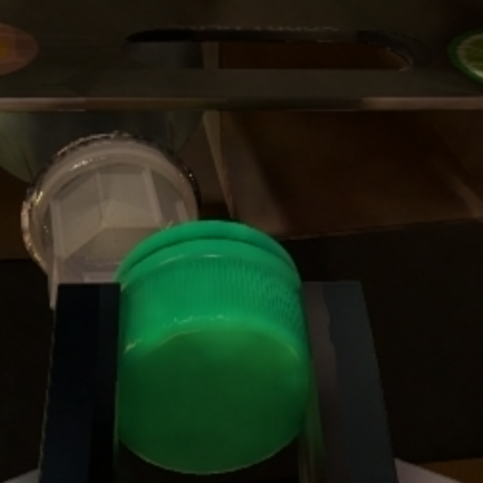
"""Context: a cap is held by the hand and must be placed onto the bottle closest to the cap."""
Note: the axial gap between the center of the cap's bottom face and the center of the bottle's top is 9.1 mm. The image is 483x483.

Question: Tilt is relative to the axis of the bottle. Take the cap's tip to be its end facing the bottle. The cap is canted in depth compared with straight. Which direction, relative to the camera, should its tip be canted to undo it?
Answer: Away from the camera
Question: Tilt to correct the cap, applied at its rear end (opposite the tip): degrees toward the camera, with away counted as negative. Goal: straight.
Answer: 4°
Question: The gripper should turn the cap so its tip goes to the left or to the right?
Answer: So the tip goes to the left.
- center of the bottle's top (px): (125, 280)
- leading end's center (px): (205, 296)
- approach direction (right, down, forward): [-0.25, -0.36, 0.90]
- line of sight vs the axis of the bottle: 35°
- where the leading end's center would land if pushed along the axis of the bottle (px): (194, 257)
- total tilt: 9°
